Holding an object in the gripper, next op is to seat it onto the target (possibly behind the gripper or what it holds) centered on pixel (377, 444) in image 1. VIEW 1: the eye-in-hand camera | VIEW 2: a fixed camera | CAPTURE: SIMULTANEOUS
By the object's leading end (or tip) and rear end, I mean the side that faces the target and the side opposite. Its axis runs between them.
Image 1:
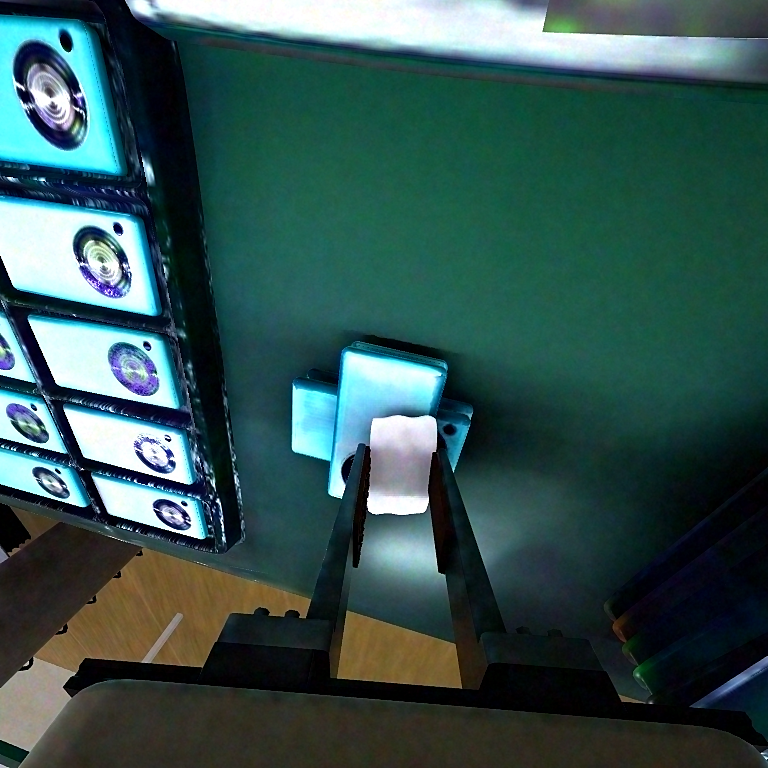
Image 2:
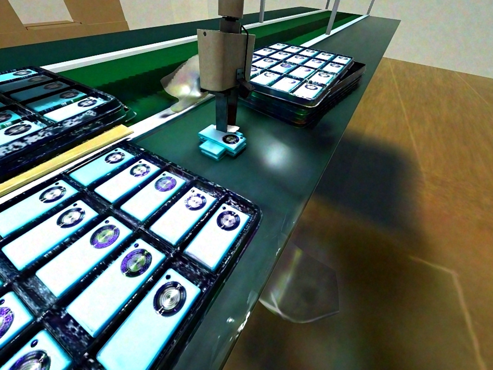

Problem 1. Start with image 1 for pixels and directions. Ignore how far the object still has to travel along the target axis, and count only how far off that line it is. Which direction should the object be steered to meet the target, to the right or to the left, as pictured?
It should be steered to the left.
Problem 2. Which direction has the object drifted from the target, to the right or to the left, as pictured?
It has drifted to the right.
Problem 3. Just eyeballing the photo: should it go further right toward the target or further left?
It should go further left.
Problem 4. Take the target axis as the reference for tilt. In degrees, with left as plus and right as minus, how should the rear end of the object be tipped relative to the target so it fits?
+7°
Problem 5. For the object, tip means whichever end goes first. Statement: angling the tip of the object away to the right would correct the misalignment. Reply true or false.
true
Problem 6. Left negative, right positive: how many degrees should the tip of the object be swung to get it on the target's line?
7°
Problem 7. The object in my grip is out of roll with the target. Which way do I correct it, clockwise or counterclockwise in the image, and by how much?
Clockwise, by 6°.
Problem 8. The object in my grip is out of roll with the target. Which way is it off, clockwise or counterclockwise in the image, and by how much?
Counterclockwise, by 6°.
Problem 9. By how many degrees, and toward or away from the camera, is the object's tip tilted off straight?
8 degrees, away from the camera.
